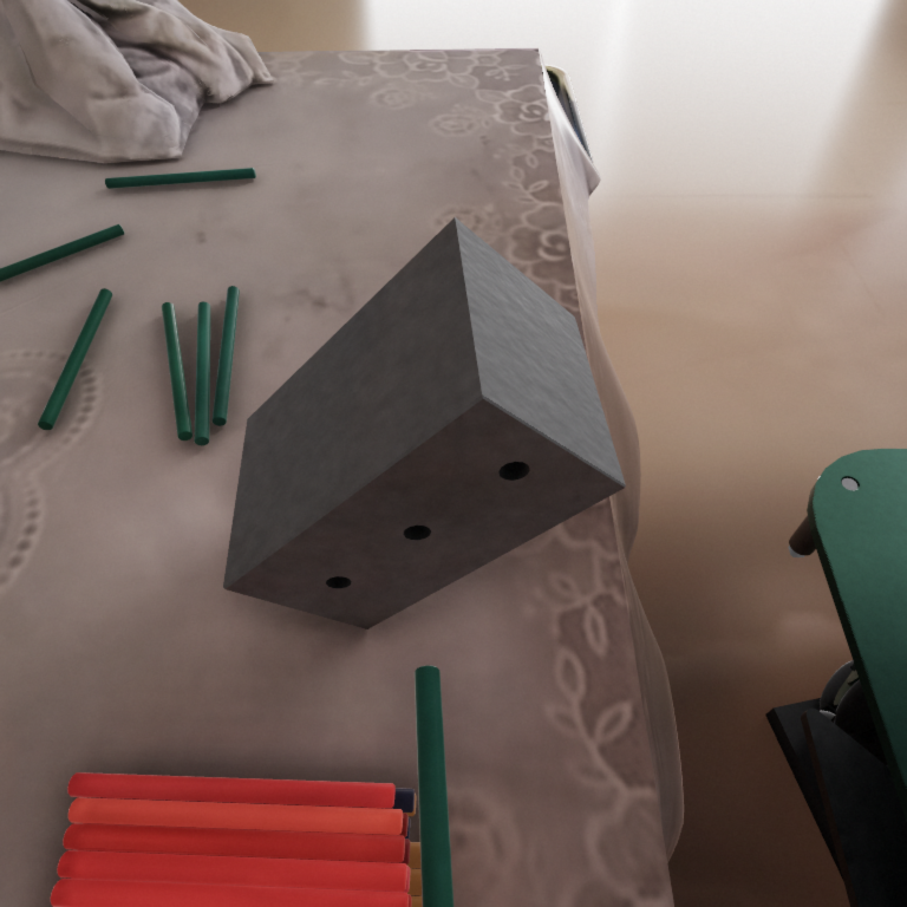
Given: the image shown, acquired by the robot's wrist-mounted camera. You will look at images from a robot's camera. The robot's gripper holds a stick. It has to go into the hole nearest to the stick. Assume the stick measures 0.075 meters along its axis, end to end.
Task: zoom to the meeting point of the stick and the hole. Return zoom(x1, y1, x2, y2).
zoom(250, 420, 660, 830)
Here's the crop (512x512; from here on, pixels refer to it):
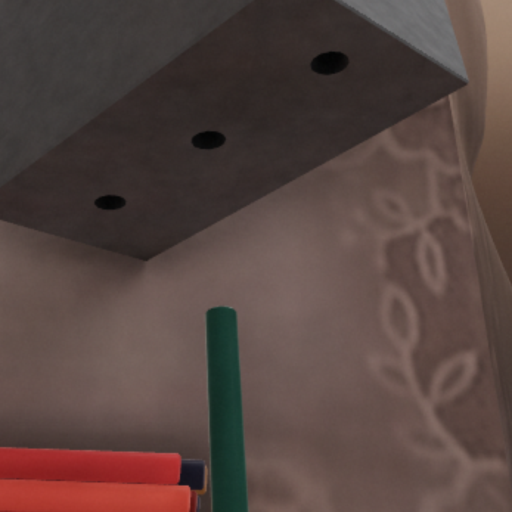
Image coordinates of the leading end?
(220, 311)
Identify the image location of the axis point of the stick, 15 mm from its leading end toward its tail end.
(225, 411)
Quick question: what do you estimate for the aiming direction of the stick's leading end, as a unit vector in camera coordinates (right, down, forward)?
[-0.07, -0.77, 0.64]
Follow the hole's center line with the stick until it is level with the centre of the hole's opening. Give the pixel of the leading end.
(210, 140)
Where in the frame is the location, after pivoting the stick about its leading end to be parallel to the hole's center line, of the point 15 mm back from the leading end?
(226, 412)
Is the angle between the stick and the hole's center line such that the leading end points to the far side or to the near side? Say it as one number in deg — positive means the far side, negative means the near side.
1.7
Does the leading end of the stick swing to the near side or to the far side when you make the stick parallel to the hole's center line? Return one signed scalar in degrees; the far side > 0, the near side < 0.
-1.7
